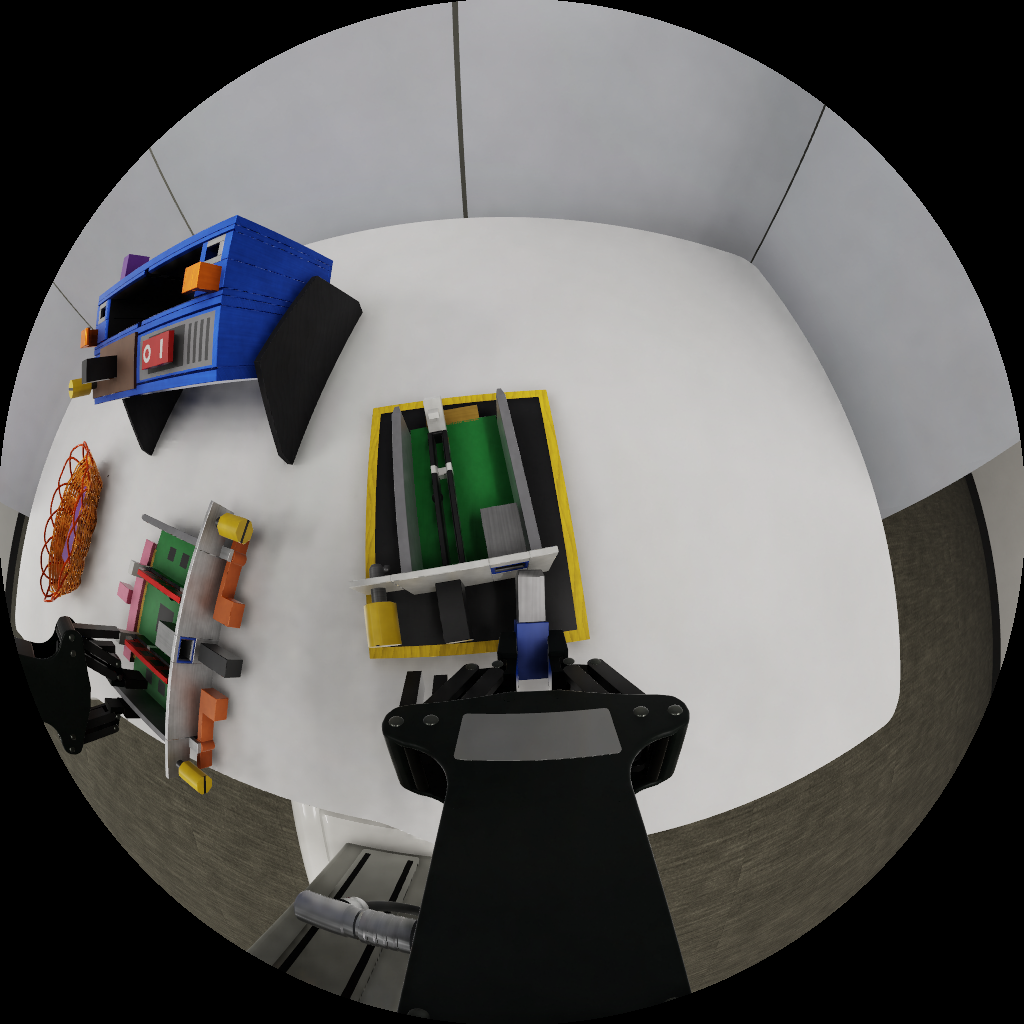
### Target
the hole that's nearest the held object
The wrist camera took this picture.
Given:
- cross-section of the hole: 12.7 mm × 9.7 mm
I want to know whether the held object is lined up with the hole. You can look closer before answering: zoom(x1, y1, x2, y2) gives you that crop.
zoom(460, 540, 610, 690)
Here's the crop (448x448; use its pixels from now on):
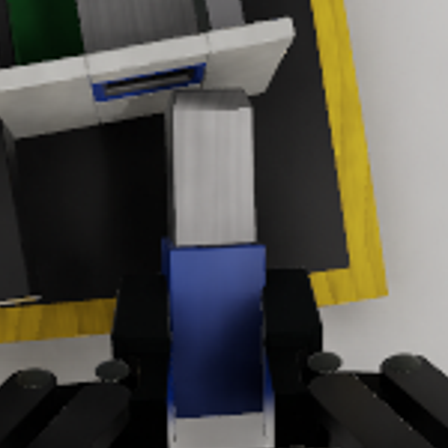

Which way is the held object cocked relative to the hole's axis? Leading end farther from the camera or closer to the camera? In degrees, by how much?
12.4° closer

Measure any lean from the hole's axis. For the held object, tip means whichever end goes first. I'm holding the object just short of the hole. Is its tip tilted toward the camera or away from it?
Toward the camera.

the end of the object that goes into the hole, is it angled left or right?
right

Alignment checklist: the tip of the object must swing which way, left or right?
left

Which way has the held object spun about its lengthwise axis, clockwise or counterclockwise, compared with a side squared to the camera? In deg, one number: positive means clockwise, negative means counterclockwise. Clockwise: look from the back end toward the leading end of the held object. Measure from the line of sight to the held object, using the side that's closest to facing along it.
7.8

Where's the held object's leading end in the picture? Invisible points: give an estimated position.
(207, 89)

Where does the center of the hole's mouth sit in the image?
(148, 84)

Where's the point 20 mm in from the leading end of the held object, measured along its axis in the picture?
(211, 221)

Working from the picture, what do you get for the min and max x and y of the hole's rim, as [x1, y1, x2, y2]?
[103, 67, 194, 99]

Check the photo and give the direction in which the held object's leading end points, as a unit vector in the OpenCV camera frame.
[-0.03, -0.99, 0.15]

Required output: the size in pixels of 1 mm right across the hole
6.7

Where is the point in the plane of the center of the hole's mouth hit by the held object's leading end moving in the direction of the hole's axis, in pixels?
(203, 72)
